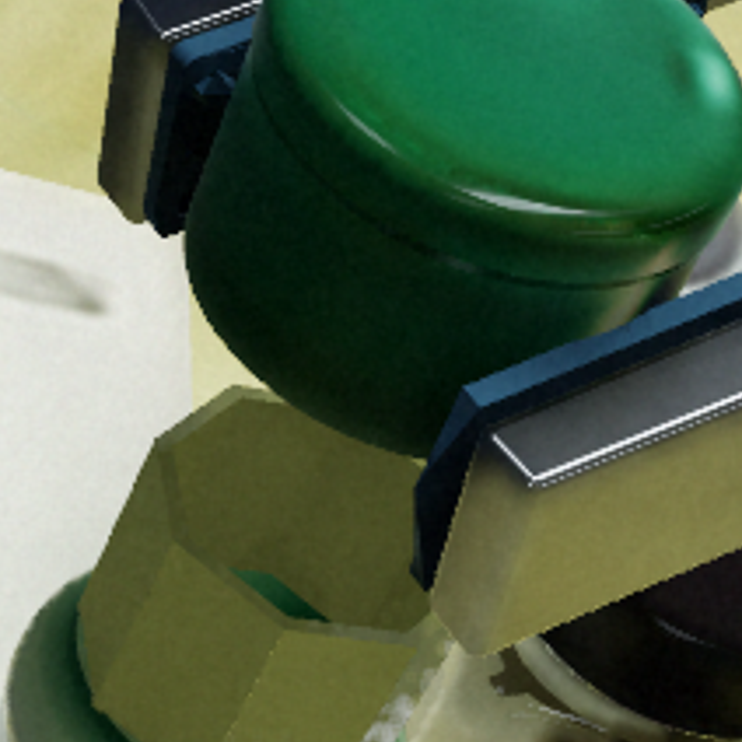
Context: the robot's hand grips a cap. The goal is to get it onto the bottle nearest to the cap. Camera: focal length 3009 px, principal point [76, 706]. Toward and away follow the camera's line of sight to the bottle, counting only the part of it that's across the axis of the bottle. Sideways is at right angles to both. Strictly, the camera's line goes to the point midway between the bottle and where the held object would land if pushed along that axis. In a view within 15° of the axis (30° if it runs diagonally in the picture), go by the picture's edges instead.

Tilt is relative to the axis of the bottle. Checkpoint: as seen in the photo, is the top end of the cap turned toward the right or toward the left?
left
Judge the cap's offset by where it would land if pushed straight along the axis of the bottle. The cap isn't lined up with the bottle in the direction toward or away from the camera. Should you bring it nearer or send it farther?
Farther
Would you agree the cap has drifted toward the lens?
Yes
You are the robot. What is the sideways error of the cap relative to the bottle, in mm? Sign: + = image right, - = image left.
-2.0 mm
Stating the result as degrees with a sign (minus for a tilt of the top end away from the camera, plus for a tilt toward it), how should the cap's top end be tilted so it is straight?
-3°
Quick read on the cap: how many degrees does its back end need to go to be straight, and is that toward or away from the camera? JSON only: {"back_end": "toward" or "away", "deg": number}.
{"back_end": "away", "deg": 3}
